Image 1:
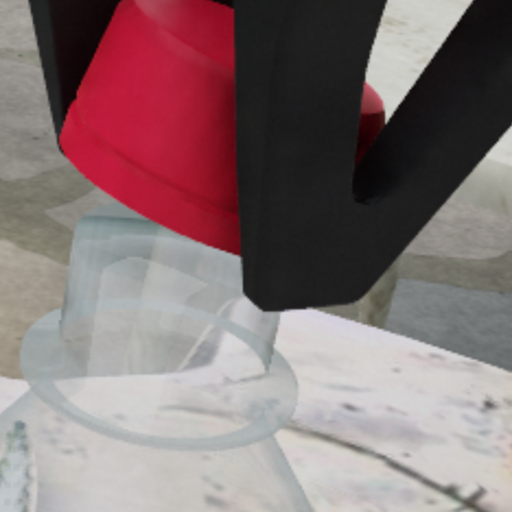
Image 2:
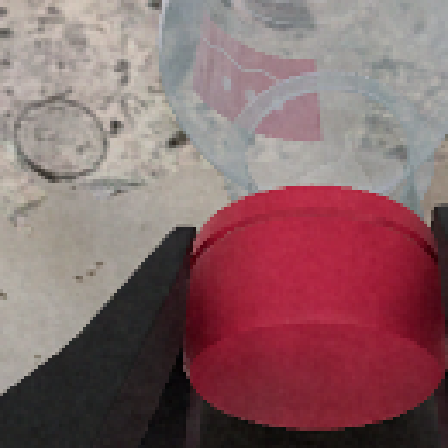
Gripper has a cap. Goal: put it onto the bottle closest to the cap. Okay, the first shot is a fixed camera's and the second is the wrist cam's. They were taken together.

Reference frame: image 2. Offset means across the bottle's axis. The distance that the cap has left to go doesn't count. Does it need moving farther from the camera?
Yes.
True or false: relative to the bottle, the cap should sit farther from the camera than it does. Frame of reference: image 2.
True
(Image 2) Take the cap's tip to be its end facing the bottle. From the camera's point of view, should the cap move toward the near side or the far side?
Toward the far side.
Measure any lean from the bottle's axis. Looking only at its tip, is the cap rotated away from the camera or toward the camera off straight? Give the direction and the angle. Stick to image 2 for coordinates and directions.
Toward the camera, 15°
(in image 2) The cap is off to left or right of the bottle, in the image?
Left
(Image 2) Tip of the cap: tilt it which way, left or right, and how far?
4° to the left
